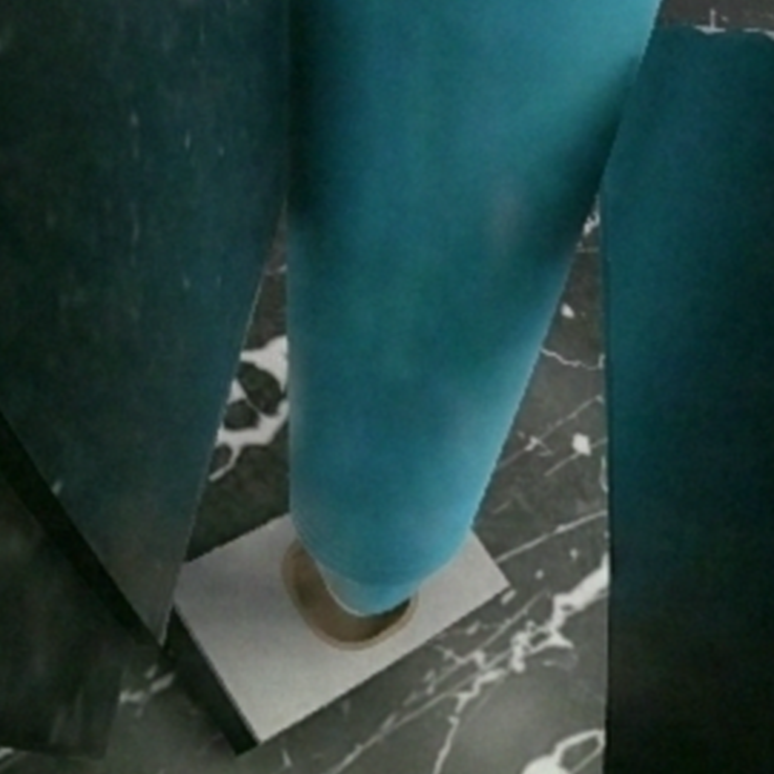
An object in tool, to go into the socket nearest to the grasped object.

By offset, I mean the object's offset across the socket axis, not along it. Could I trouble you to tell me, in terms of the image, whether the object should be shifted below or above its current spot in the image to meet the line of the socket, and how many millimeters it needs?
Above, 3 mm
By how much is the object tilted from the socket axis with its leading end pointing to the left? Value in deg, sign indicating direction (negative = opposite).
-15
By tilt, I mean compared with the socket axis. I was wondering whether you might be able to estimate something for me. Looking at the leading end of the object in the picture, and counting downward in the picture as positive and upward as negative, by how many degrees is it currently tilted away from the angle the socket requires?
+3°
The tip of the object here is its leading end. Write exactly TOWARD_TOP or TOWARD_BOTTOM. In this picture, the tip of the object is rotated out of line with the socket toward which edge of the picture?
TOWARD_BOTTOM
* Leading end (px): (366, 580)
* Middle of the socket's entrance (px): (351, 582)
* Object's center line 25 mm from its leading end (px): (376, 531)
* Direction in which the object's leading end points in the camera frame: [-0.06, 0.67, 0.74]
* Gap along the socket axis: 10 mm
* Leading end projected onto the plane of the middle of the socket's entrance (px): (351, 594)
